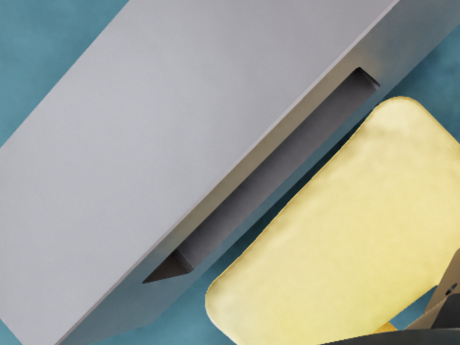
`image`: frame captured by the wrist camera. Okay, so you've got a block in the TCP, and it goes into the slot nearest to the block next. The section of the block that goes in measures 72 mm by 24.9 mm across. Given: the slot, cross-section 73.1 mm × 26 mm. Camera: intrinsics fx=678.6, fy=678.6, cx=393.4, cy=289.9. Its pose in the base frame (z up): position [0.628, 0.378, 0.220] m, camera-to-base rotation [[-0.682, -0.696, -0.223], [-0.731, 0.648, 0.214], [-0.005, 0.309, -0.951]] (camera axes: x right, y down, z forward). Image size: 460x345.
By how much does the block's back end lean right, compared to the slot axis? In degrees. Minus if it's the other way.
6

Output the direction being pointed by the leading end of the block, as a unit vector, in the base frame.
[1.00, 0.06, -0.04]

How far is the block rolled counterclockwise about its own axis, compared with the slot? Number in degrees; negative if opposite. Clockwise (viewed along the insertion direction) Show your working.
Across its leading end, its midline runs from [213, 282] to [387, 93]
Matched to the slot, that would run from [213, 283] to [387, 93]
So it's rolled about 1° counterclockwise
Answer: 1

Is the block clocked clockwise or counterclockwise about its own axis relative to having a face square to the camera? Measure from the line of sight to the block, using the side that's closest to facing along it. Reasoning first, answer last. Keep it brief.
Across its leading end, its midline runs from [213, 282] to [387, 93]
Square to the camera, that would run from [207, 288] to [386, 95]
So it's rolled about 13° counterclockwise
Answer: Counterclockwise

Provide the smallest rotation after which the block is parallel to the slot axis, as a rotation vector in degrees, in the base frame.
[-1, 12, -3]

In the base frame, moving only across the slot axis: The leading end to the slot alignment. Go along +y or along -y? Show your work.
Move right ≈ -4.3 mm, along [-0.06, -0.97, -0.23]
Move to the far side ≈ 0.3 mm, along [-0.24, 0.24, -0.94]
y: -4.3 × -0.97 + 0.3 × 0.24 = 4.2 mm
Answer: +y

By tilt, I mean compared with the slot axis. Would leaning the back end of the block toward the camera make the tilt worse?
No
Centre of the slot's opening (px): [264, 182]
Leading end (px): [296, 192]
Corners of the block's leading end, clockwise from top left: [384, 93], [389, 93], [226, 270], [198, 297]
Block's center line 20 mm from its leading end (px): [355, 247]
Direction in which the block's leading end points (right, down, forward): [-0.72, -0.67, -0.17]
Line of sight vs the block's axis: 88 degrees
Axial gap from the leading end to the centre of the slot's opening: 7.3 mm
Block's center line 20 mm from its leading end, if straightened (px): [349, 253]
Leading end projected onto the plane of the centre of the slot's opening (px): [277, 170]
